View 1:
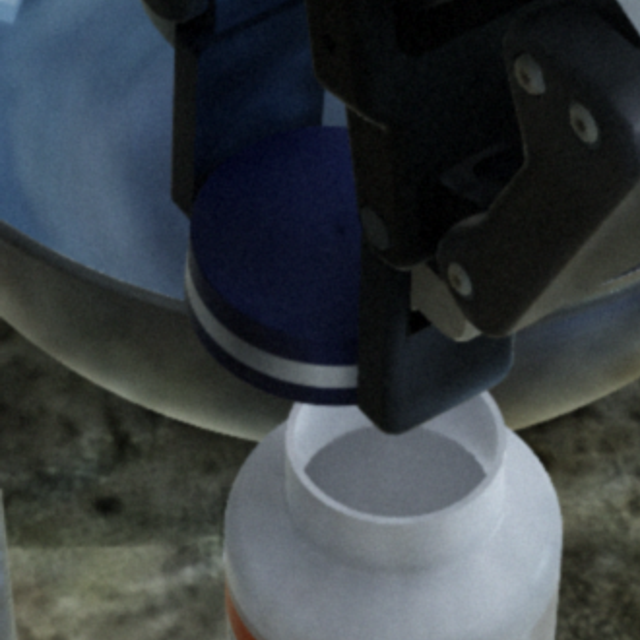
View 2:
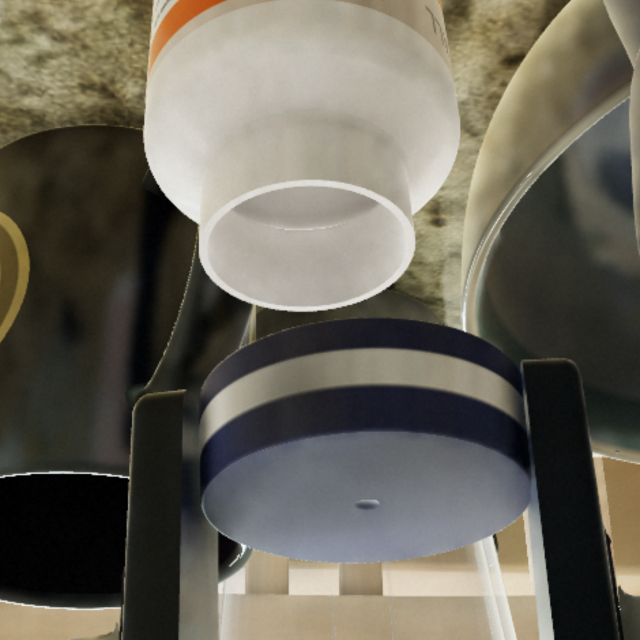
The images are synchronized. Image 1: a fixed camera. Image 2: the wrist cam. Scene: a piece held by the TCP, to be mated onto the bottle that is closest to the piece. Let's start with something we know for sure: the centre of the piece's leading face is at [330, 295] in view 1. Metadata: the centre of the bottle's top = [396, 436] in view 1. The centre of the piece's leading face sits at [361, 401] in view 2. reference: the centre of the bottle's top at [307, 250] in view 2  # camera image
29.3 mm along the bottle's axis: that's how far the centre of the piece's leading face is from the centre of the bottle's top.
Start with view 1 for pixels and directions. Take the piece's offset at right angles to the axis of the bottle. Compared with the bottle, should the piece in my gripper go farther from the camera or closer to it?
It should go closer to the camera.

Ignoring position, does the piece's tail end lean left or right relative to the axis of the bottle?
Right

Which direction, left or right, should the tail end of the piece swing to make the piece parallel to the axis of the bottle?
Left
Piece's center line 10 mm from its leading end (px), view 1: [333, 246]
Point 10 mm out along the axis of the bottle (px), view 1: [397, 392]
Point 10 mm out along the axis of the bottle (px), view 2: [309, 307]
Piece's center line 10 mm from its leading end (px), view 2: [365, 477]
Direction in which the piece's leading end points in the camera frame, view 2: [-0.03, -0.79, 0.61]
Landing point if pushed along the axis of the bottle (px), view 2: [347, 216]
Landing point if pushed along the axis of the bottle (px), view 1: [330, 428]

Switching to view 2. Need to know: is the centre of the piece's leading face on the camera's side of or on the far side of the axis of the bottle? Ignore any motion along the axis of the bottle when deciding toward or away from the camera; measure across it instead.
Camera's side

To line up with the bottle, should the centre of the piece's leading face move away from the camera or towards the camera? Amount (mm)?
Away, 7.3 mm
